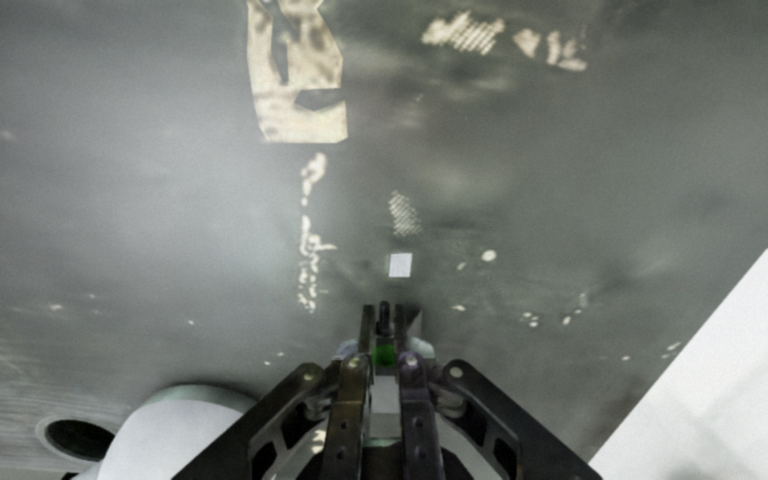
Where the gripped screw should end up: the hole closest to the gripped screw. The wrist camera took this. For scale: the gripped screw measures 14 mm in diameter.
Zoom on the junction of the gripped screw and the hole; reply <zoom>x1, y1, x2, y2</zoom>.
<zoom>320, 270, 430, 380</zoom>
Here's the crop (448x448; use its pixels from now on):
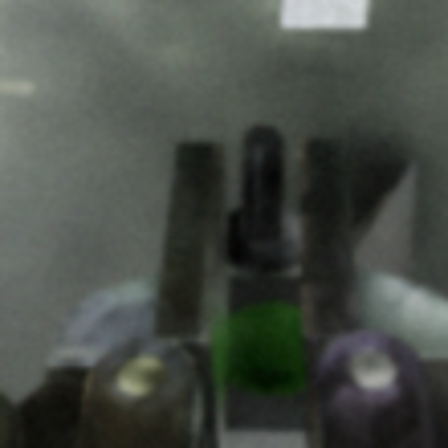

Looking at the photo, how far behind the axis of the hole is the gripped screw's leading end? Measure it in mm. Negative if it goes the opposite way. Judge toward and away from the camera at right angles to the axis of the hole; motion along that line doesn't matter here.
2.2

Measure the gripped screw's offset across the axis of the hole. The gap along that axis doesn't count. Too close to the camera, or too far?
Too far.

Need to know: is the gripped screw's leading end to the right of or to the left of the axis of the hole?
Left

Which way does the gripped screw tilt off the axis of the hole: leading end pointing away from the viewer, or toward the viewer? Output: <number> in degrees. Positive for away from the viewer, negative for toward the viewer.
-4

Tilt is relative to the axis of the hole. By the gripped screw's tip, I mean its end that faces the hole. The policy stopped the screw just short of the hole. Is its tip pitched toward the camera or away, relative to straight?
Its tip is pitched toward the camera.
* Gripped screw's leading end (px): (260, 259)
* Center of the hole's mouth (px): (272, 347)
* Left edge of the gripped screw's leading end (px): (221, 258)
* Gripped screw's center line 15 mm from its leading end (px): (262, 174)
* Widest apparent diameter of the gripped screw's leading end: 78 px
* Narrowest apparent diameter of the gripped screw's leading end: 53 px
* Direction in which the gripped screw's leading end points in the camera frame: [-0.02, 0.93, 0.37]

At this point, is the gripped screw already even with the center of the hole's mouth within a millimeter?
No
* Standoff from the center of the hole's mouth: 15.4 mm
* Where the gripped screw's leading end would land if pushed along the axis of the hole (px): (261, 335)
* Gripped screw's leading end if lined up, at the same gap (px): (271, 270)
